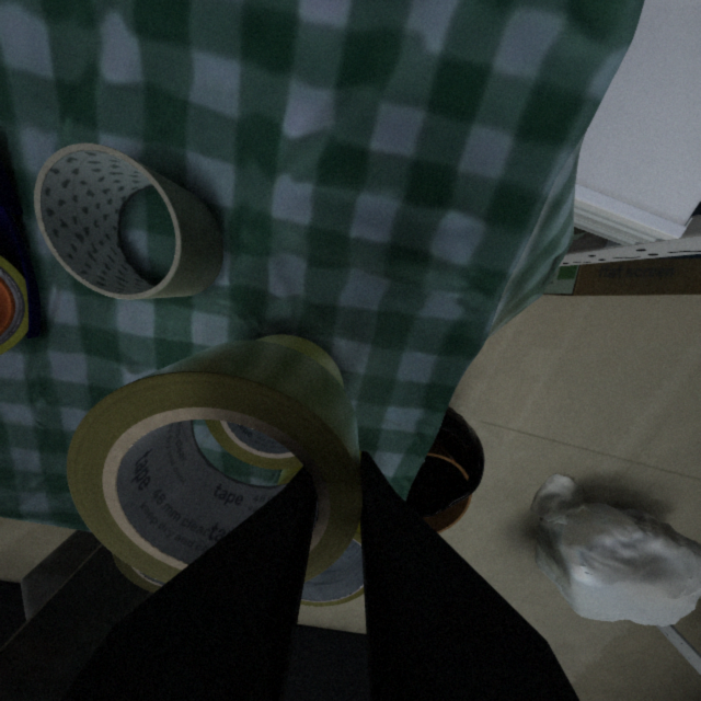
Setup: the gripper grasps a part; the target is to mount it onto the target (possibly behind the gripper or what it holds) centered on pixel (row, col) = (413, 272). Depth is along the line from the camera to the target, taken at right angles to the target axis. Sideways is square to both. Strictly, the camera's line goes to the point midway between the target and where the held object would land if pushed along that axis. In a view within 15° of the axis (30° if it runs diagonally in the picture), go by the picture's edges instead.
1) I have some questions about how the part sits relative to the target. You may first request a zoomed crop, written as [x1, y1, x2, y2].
[40, 130, 430, 520]
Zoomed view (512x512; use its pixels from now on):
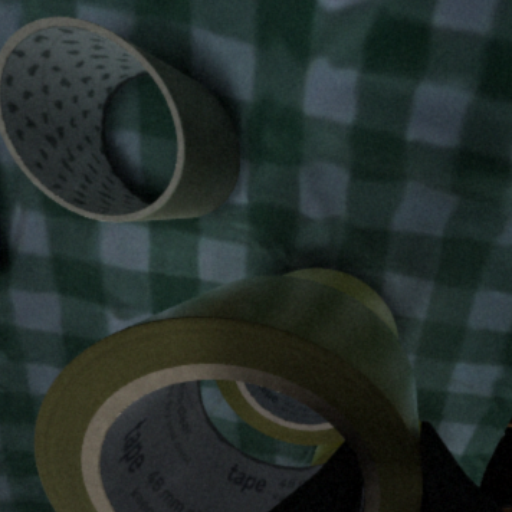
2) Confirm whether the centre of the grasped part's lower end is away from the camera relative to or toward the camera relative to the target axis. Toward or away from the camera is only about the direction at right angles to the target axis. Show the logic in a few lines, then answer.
Leading end at (290, 397), target at (305, 371)
Gap along the axis ≈ 45.1 mm
Pushed straight on, it lands at (319, 348)
Its miss has a component of 27.8 px toward the camera
Scale that way ≈ 1.49 px/mm
Offset = 27.8 / 1.49 = 18.7 mm
=> Toward
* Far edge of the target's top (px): (266, 436)
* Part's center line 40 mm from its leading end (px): (241, 481)
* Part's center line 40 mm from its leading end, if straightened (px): (240, 481)
